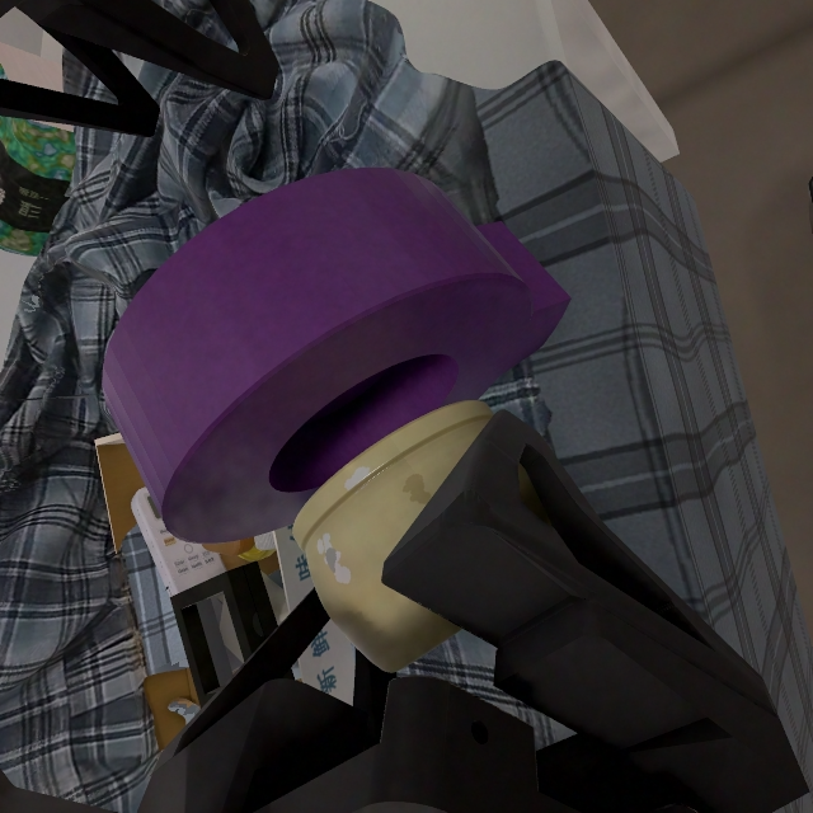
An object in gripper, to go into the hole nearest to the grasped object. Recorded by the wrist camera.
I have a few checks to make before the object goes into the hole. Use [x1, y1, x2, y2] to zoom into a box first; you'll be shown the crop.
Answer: [180, 170, 590, 580]
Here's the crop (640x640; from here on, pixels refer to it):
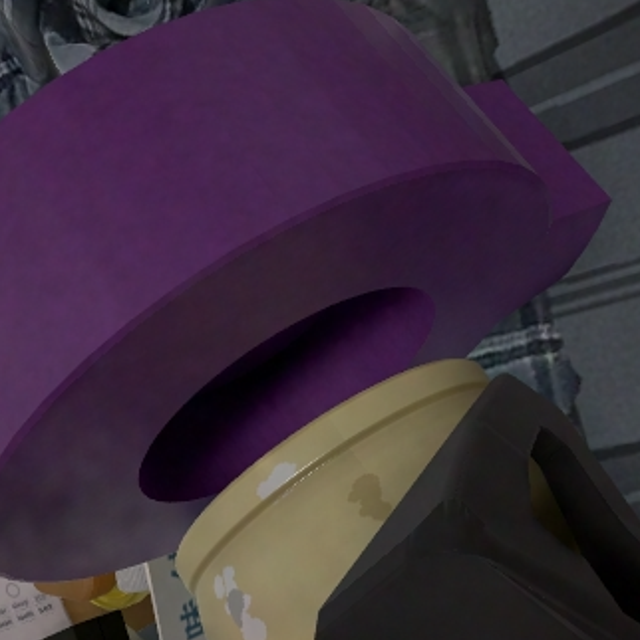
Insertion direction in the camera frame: [-0.55, -0.77, 0.32]
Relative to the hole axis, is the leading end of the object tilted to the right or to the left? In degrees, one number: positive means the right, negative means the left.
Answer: 0
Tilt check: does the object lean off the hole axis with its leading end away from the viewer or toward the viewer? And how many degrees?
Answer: 0°
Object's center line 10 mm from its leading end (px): (360, 510)
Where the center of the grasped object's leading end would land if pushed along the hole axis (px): (273, 380)
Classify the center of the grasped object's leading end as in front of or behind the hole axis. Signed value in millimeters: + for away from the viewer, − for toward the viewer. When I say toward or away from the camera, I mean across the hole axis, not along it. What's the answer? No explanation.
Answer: -20
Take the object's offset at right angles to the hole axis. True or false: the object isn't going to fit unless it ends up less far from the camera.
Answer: False
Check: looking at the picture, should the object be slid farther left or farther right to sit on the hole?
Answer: Farther right
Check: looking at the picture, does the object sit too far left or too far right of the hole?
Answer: Too far left
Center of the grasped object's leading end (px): (332, 468)
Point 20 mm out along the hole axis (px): (343, 472)
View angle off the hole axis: 71°
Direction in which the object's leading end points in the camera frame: [-0.55, -0.77, 0.32]
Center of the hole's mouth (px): (295, 402)
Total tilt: 0°
